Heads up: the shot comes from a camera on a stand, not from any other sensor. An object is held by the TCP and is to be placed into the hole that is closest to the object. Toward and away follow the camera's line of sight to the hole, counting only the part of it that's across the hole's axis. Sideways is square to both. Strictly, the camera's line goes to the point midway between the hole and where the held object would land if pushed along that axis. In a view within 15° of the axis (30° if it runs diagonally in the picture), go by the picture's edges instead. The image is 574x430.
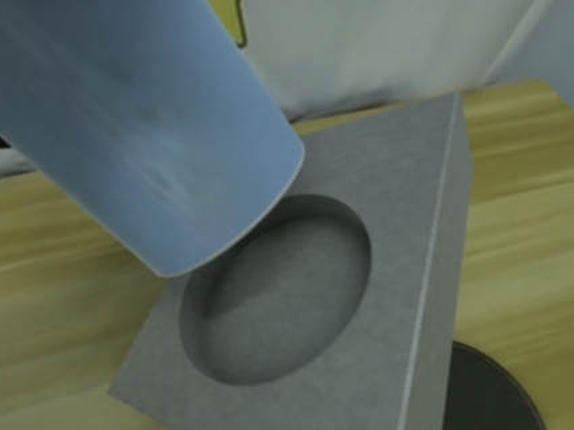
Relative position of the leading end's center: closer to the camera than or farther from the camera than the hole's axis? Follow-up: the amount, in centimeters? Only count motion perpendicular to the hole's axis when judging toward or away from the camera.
farther, 3.23 cm

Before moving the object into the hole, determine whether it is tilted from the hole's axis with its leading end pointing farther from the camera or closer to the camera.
closer

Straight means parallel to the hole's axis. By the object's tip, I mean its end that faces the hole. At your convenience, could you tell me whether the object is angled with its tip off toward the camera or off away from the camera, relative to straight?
Toward

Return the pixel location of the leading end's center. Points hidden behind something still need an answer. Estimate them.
(224, 204)

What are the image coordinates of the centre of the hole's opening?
(261, 275)

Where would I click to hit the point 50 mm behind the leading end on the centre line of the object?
(135, 104)

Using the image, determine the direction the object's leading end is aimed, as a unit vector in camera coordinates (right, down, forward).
[0.61, 0.65, 0.45]

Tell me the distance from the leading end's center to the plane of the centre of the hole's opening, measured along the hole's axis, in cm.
1.52 cm

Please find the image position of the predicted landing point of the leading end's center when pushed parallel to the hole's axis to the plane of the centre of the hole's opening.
(244, 226)

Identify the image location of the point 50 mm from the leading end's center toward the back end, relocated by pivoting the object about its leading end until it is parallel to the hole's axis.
(136, 106)

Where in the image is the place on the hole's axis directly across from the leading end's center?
(239, 253)
